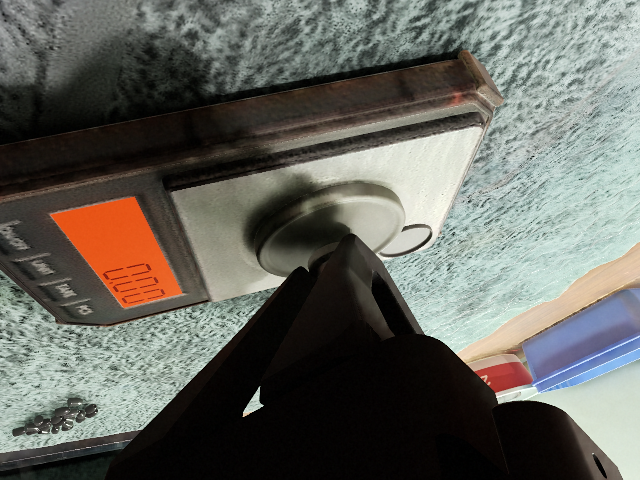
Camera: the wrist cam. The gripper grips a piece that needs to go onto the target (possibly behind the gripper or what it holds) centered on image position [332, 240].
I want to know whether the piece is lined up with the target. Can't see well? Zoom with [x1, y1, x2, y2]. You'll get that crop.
[190, 90, 470, 370]
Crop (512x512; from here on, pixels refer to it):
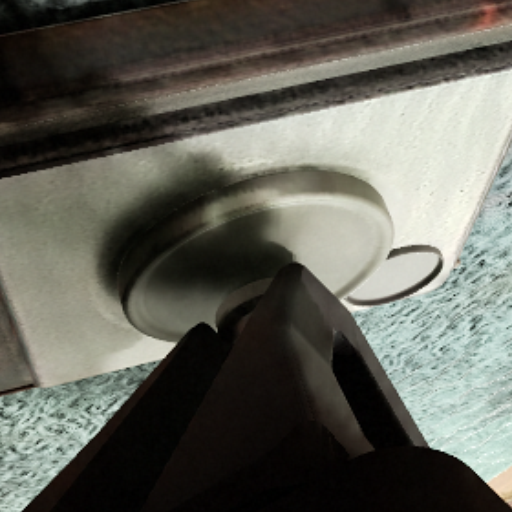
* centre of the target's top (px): (260, 274)
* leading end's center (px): (265, 307)
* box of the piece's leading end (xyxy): [214, 275, 315, 337]
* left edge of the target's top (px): (126, 319)
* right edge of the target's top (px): (394, 229)
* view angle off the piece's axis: 57°
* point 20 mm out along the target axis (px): (297, 385)

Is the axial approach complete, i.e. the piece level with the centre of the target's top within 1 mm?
no
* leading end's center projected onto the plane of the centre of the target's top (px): (256, 283)

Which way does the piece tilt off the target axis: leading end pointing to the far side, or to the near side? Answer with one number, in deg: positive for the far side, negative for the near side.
+8

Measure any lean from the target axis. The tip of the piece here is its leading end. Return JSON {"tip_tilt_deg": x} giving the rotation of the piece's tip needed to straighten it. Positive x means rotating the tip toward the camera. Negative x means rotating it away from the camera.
{"tip_tilt_deg": 8}

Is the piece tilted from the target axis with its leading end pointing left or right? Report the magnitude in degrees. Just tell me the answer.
right, 1°

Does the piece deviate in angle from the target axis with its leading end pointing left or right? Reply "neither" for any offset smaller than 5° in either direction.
neither

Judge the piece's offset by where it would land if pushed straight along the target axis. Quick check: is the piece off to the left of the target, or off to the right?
It's off to the left.

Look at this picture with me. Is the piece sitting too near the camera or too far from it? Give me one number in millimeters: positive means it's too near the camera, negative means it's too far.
-2.6 mm
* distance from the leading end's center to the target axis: 2.8 mm
